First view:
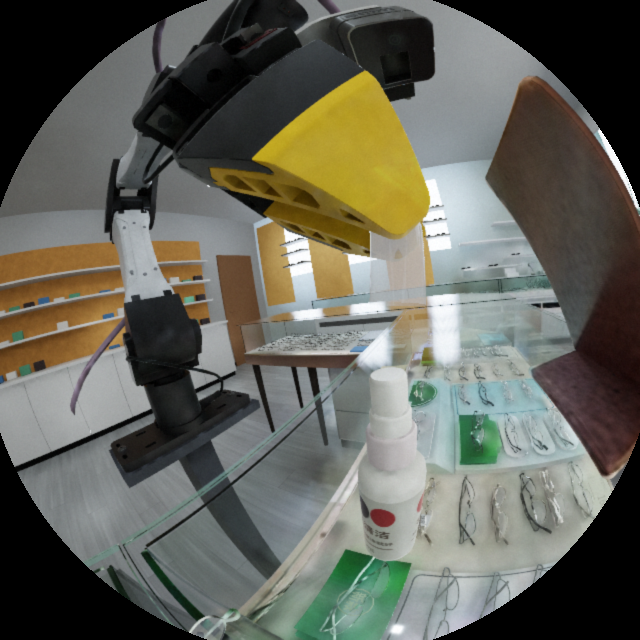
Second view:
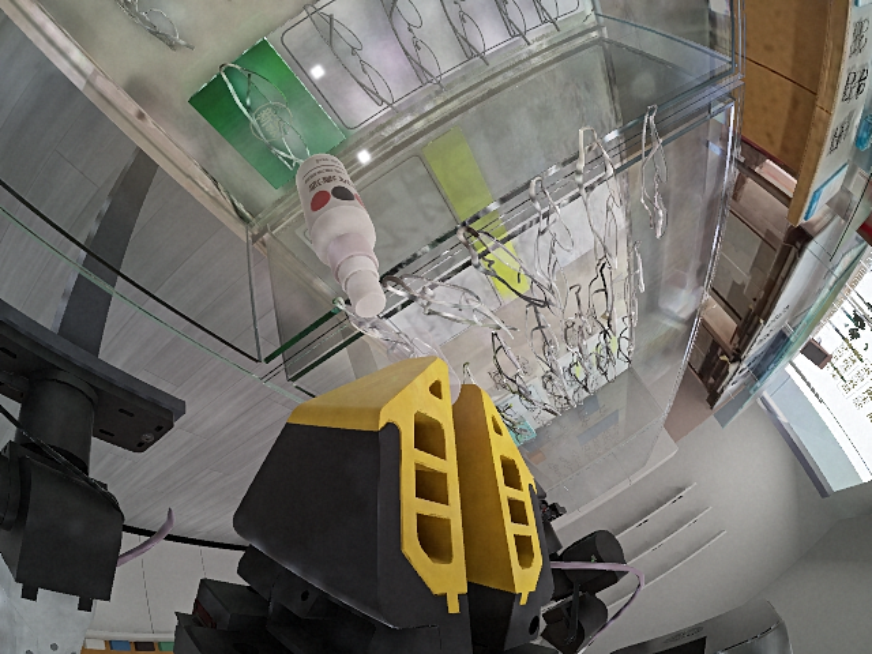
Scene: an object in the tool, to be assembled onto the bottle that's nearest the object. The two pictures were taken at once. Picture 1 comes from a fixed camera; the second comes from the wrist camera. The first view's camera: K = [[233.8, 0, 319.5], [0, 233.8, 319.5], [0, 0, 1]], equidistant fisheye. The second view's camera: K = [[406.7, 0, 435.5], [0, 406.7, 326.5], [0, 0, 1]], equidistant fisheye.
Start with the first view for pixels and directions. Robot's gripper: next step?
Tilt the object's rear end 8° left and 10° toward the camera, pivoting on its leading end. Shift the object 5.2 mm left and 5.0 mm away from the camera. Then slide it straight on.
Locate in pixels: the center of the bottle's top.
(387, 373)
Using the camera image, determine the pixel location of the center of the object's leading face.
(397, 304)
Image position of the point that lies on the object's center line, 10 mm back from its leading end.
(397, 270)
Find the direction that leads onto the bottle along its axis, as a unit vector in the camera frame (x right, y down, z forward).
[0.16, 0.98, 0.12]
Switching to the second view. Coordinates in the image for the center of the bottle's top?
(370, 306)
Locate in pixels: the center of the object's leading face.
(409, 347)
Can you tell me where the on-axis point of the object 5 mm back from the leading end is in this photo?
(414, 356)
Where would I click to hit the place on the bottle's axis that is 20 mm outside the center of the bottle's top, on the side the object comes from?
(386, 346)
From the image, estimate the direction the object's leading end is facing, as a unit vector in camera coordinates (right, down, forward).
[-0.37, -0.54, 0.75]
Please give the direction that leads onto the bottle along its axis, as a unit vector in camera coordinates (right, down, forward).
[-0.38, -0.70, 0.60]
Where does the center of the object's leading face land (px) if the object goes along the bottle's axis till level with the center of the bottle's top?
(389, 302)
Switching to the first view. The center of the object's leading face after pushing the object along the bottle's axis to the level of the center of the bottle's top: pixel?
(404, 378)
